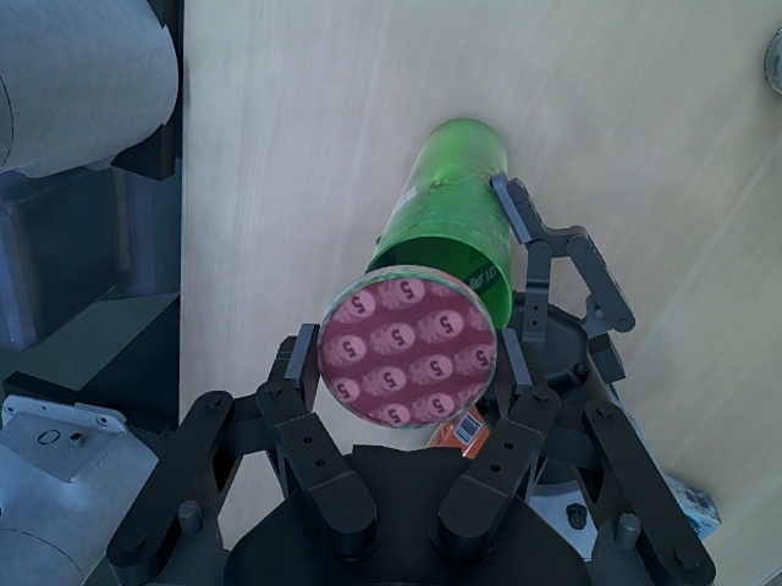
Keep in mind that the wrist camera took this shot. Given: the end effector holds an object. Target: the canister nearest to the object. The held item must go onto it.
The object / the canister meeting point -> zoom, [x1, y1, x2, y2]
[280, 170, 580, 470]
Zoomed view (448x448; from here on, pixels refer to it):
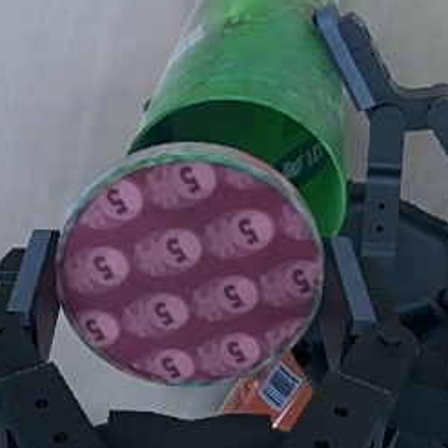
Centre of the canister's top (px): (230, 199)
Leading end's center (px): (189, 263)
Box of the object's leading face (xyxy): [58, 141, 320, 369]
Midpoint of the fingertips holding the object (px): (189, 260)
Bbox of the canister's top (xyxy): [120, 95, 346, 289]
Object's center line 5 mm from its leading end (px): (189, 273)
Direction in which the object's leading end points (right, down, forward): [0.02, -0.41, 0.91]
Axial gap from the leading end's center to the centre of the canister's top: 25.6 mm
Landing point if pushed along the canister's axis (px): (202, 212)
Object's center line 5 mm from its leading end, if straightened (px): (186, 274)
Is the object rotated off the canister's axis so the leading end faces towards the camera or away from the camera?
Away
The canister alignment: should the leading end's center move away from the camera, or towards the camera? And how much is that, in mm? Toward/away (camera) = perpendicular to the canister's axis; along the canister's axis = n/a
6.9 mm towards
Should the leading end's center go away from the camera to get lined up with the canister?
No
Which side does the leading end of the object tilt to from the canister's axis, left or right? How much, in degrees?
8.2° left
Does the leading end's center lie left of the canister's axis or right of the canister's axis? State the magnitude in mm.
7.0 mm left
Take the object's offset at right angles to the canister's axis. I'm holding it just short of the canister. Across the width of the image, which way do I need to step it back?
To the right.
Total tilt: 11.6°
